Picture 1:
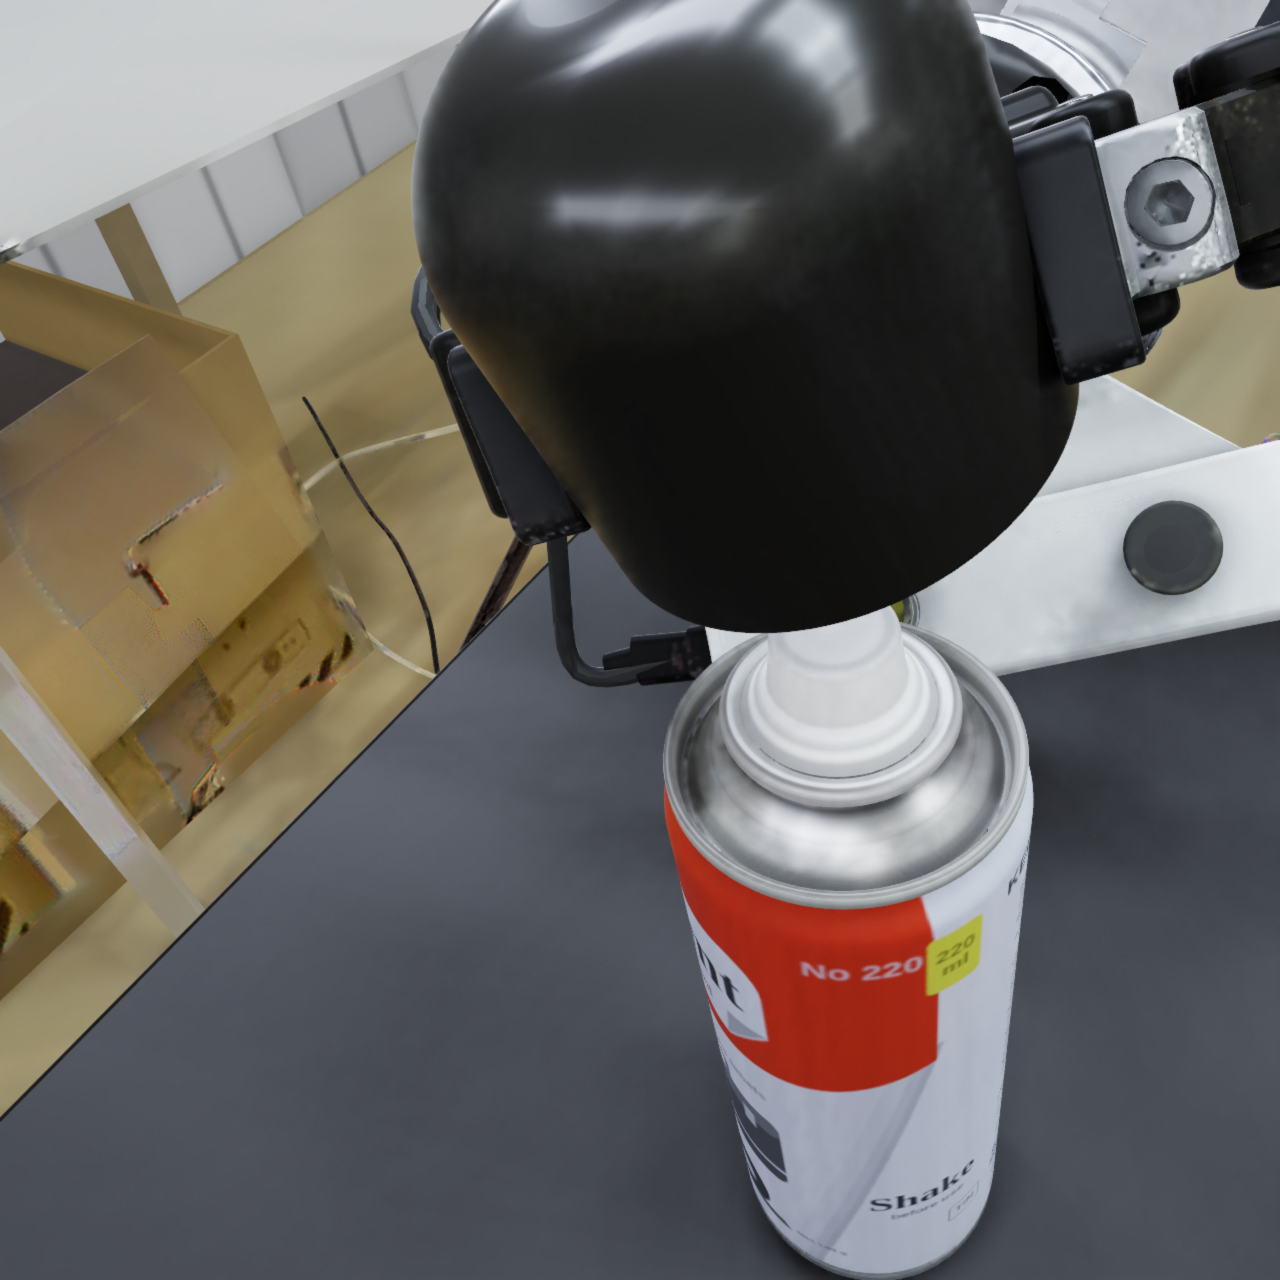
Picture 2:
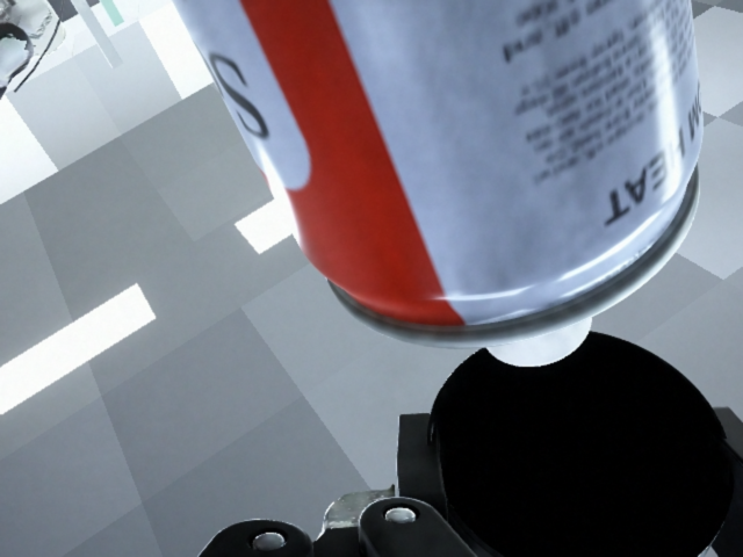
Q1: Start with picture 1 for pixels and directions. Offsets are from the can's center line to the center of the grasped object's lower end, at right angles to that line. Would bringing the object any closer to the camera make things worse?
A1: Yes
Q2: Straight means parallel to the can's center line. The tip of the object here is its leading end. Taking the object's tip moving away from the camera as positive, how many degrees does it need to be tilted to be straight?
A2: -5°
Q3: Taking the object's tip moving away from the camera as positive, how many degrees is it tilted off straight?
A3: 5°
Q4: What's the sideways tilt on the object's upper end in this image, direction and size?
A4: Left, 17°
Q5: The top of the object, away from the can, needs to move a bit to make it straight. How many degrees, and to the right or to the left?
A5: 17° to the right
